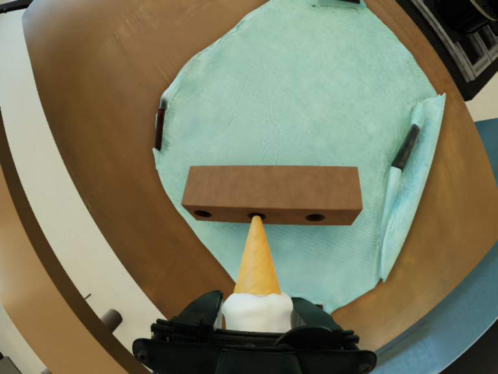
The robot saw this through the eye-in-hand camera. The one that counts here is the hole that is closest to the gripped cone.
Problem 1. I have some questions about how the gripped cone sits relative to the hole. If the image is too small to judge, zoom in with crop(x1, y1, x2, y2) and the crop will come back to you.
crop(220, 170, 330, 280)
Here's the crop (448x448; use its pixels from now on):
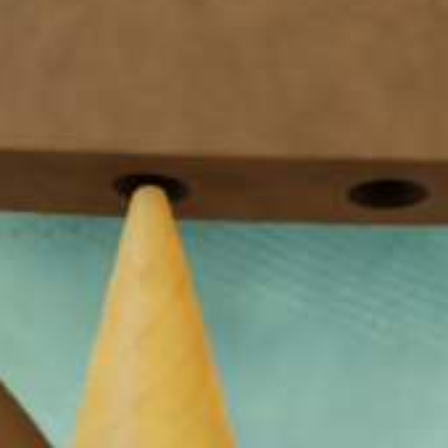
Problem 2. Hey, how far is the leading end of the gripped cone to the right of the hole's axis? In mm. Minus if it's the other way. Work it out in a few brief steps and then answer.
Leading end at [149, 187], hole at [151, 188]
Gap along the axis ≈ 2.6 mm
Pushed straight in, it lands at [150, 172]
Its miss has a component of 1.8 px to the left
Scale that way ≈ 5.84 px/mm
Offset = 1.8 / 5.84 = 0.3 mm
Answer: -0.3
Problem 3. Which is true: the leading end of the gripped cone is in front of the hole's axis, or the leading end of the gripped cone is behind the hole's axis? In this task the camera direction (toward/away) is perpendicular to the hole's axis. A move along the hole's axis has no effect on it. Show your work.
Leading end at [149, 187], hole at [151, 188]
Gap along the axis ≈ 2.6 mm
Pushed straight in, it lands at [150, 172]
Its miss has a component of 15.9 px toward the viewer
Scale that way ≈ 2.09 px/mm
Offset = 15.9 / 2.09 = 7.6 mm
Answer: In front
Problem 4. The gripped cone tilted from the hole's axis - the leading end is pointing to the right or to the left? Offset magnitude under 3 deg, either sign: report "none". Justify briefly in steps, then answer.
Leading end at [149, 187]
30 mm back along its center line: [151, 364]
If it were straight, that would be at [132, 365]
The difference has a component of 19.0 px to the right
At about 6.43 px/mm, that's 19.0 / 6.43 = 3.0 mm
Its tail end leans asin(3.0 / 30) = 6° that way, so its leading end points to the left
Answer: Left
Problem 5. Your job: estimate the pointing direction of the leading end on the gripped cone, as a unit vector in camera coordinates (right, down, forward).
[0.00, -0.86, 0.51]
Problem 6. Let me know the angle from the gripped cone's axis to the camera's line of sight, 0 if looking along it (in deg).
67 deg
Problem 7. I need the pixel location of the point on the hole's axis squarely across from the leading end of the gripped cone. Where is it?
[149, 202]
